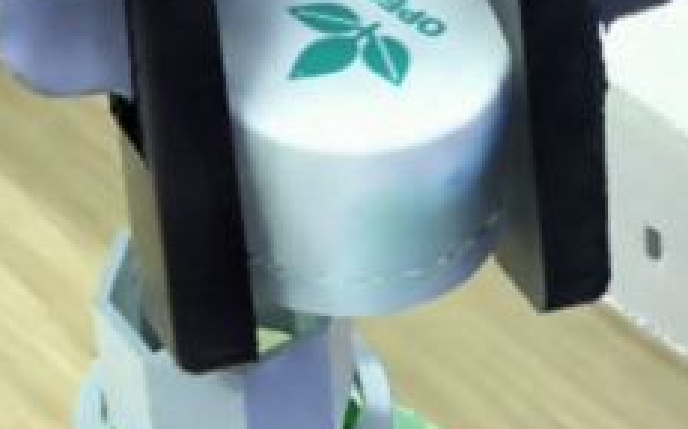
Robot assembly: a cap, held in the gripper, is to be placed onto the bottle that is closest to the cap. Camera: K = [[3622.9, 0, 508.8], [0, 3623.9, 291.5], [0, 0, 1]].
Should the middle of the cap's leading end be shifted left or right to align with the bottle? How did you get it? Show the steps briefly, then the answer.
Lower end at [350, 208], bottle at [220, 281]
Gap along the axis ≈ 6.7 mm
Pushed straight on, it lands at [352, 258]
Its miss has a component of 133.6 px right
Scale that way ≈ 10.5 px/mm
Offset = 133.6 / 10.5 = 12.7 mm
Answer: Left
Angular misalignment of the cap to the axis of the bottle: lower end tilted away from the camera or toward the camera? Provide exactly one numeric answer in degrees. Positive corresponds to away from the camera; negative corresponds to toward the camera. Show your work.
If it were straight, the cap would be seen about 45° from end-on
It's seen about 47° from end-on
Its tail end leans 47 - 45 = 2° away from the camera, so its lower end points toward the camera
Answer: -2
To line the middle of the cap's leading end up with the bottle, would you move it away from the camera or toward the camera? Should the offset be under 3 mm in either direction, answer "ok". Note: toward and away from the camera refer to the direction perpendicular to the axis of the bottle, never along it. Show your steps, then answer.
Lower end at [350, 208], bottle at [220, 281]
Gap along the axis ≈ 6.7 mm
Pushed straight on, it lands at [352, 258]
Its miss has a component of 13.1 px away from the camera
Scale that way ≈ 7.55 px/mm
Offset = 13.1 / 7.55 = 1.7 mm
Answer: ok
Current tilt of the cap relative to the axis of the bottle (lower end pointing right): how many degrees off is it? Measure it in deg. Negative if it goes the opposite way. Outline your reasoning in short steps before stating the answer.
Lower end at [350, 208]
20 mm back along its center line: [351, 46]
If it were straight, that would be at [340, 52]
The difference has a component of 11.0 px right
At about 11.07 px/mm, that's 11.0 / 11.07 = 1.0 mm
Its tail end leans asin(1.0 / 20) = 3° that way, so its lower end points left
Answer: -3
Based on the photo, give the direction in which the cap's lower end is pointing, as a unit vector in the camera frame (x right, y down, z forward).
[-0.04, 0.72, 0.70]
